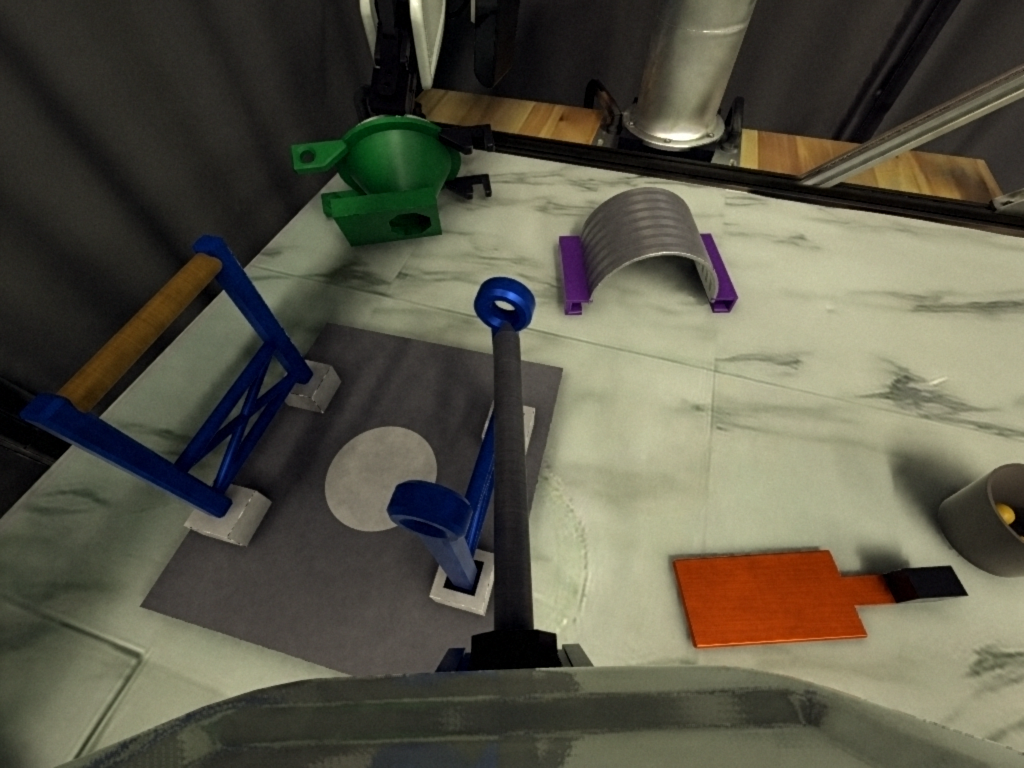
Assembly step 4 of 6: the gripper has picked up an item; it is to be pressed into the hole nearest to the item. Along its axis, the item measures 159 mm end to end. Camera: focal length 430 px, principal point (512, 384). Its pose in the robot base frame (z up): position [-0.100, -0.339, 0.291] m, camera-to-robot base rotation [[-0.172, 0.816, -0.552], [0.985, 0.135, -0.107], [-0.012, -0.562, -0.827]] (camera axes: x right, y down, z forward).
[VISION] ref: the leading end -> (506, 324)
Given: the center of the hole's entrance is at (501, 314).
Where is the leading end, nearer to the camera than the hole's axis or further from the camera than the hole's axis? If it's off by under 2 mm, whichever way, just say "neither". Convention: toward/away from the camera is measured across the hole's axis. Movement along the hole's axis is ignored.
Further
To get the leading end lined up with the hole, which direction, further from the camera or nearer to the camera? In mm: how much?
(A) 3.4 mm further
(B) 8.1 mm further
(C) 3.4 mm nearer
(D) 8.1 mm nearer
C
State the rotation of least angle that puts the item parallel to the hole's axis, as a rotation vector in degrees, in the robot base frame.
[0, 2, -16]
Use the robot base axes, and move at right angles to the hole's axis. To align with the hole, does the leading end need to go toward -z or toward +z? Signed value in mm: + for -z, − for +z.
-4.2
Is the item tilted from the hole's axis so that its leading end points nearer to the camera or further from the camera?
Further
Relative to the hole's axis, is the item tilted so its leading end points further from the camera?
Yes
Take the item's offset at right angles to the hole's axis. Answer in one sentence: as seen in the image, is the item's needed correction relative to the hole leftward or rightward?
Its needed correction is leftward.
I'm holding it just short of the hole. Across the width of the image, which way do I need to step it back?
To the left.
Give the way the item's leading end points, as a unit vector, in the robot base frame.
[-0.98, -0.20, -0.03]
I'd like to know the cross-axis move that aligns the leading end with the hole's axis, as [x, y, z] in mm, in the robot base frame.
[-0.2, -2.8, 4.2]
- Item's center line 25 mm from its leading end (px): (507, 367)
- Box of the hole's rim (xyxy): [484, 301, 518, 327]
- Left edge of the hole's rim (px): (484, 308)
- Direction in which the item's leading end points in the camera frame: [-0.03, -0.81, 0.58]
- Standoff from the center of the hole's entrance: 1.7 mm
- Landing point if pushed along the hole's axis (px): (507, 322)
